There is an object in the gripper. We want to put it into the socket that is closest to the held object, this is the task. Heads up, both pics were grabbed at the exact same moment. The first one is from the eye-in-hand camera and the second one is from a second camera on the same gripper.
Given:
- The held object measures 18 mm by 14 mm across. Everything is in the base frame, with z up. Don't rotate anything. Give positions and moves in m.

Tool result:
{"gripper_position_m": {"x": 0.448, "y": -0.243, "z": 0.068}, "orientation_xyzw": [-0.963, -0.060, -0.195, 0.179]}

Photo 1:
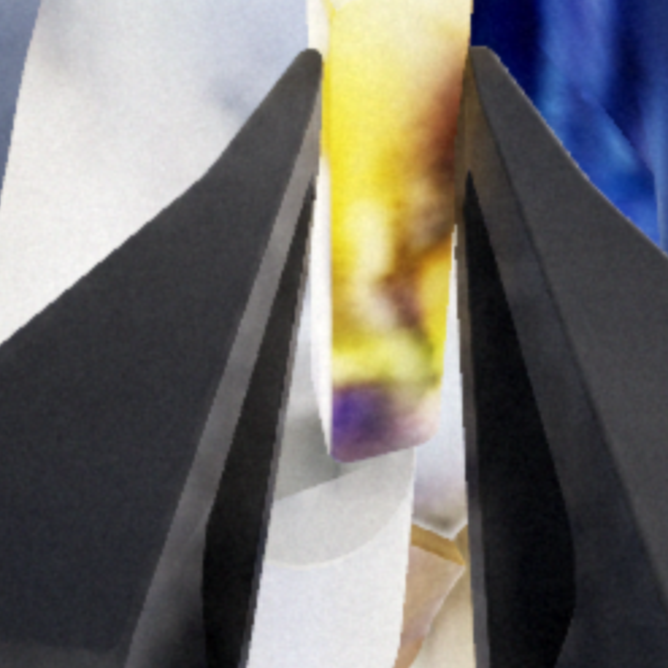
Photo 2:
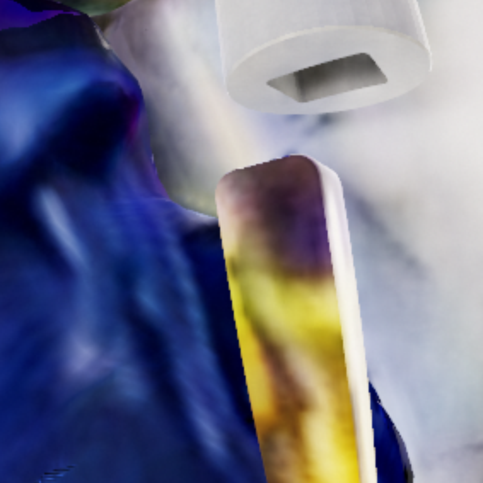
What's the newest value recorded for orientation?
[-0.963, -0.060, -0.195, 0.179]

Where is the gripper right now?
{"x": 0.448, "y": -0.243, "z": 0.068}

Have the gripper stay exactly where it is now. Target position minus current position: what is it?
{"x": 0.000, "y": 0.000, "z": 0.000}
